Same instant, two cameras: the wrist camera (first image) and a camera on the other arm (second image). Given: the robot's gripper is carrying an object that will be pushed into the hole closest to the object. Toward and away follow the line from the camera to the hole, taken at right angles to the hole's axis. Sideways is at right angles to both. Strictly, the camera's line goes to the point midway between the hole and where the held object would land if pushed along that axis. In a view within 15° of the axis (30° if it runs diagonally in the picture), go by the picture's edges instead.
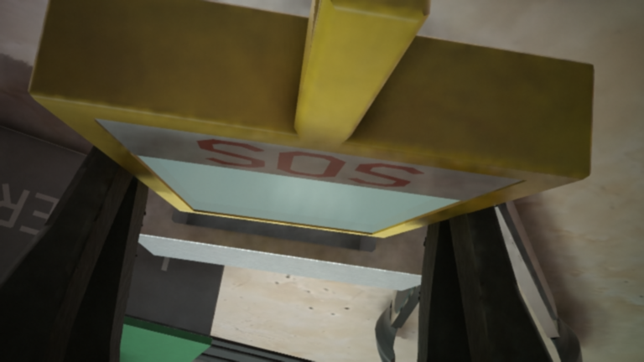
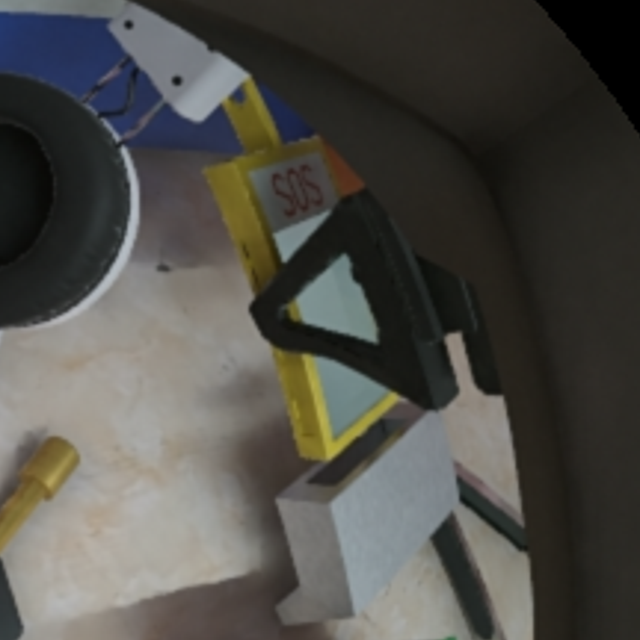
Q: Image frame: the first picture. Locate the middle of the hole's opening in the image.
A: (278, 213)
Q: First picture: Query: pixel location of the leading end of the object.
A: (286, 201)
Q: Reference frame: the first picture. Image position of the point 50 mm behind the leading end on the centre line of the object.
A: (295, 175)
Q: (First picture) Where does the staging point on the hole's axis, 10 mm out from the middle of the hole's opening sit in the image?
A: (279, 206)
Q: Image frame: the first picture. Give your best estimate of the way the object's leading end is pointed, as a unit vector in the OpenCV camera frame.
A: [-0.11, 0.16, 0.98]
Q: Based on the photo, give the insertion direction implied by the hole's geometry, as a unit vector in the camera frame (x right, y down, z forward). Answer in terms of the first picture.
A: [-0.12, 0.27, 0.96]
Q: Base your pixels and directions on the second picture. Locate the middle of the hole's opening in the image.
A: (360, 449)
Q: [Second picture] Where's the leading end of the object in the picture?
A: (352, 426)
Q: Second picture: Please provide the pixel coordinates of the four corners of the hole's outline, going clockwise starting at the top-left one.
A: (303, 483), (380, 418), (410, 418), (335, 486)
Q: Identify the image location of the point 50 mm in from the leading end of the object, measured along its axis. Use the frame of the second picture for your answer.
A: (325, 314)
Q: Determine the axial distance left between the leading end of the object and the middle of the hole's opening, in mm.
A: 9.5 mm
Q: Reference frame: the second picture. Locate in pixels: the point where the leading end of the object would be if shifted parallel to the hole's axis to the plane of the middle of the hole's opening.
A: (358, 447)
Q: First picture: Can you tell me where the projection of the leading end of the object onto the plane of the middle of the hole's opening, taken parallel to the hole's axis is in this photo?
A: (285, 207)
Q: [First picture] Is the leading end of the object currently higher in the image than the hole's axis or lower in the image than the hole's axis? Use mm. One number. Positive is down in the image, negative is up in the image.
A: -2.1
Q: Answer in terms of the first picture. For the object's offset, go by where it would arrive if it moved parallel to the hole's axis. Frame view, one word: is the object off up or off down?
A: up
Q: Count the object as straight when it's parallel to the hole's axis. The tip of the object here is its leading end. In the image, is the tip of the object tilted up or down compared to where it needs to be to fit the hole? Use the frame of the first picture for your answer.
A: up
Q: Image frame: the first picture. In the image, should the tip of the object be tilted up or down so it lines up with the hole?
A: down
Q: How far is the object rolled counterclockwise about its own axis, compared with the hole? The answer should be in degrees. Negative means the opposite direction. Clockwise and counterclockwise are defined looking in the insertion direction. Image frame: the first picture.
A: 1
